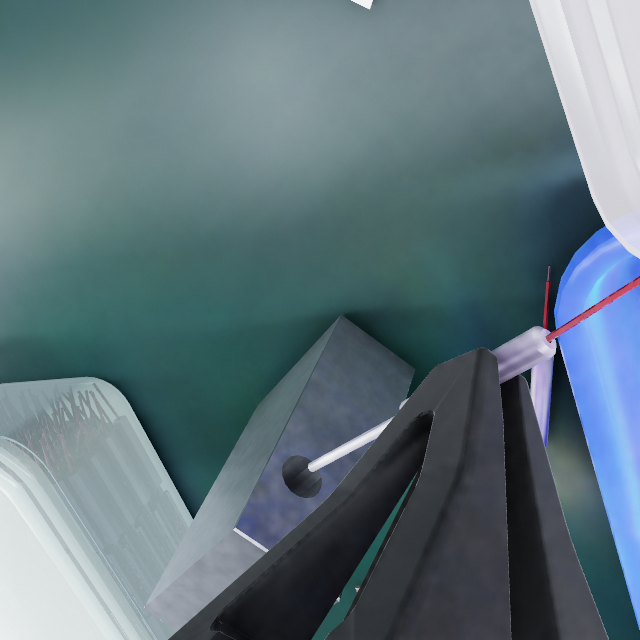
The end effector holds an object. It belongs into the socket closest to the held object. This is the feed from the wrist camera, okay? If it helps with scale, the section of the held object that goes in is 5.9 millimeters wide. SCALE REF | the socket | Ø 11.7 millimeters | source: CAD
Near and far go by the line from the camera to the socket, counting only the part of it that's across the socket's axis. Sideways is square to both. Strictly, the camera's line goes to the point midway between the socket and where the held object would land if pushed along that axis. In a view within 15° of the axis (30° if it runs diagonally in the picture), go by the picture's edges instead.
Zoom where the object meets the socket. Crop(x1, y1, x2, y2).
crop(230, 360, 390, 520)
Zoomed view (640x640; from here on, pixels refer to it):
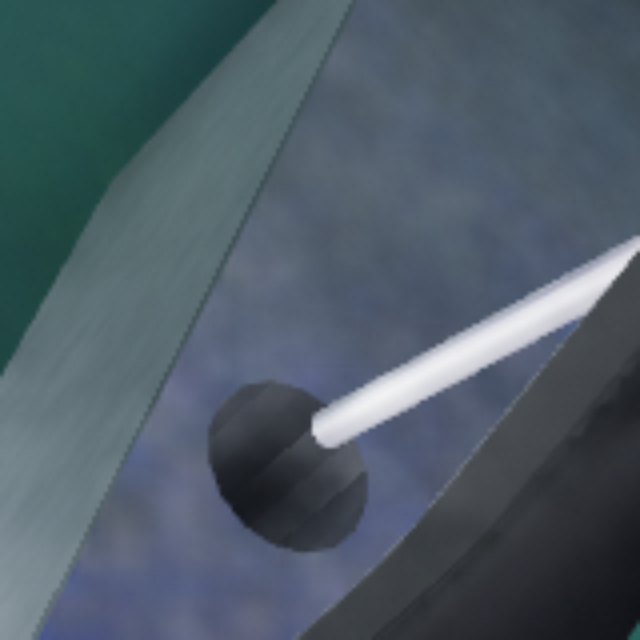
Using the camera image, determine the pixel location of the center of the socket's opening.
(288, 465)
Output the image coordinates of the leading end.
(323, 431)
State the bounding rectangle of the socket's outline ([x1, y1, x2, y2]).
[208, 382, 367, 551]
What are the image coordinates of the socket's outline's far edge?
(341, 419)
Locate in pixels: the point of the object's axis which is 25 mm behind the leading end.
(580, 289)
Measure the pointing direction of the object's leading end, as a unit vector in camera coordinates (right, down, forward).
[-0.57, 0.45, 0.69]
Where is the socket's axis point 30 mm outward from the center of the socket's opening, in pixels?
(547, 241)
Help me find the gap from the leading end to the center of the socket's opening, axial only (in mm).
9.8 mm
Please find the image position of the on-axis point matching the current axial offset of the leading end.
(367, 397)
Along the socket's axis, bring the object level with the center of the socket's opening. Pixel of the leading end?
(245, 499)
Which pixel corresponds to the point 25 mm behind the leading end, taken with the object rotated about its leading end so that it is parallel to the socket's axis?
(551, 233)
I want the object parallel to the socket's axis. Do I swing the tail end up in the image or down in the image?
Up
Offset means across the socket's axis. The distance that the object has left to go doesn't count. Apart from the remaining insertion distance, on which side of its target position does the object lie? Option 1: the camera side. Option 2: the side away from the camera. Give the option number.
1
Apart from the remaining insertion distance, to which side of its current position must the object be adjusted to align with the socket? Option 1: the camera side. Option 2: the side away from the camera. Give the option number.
2
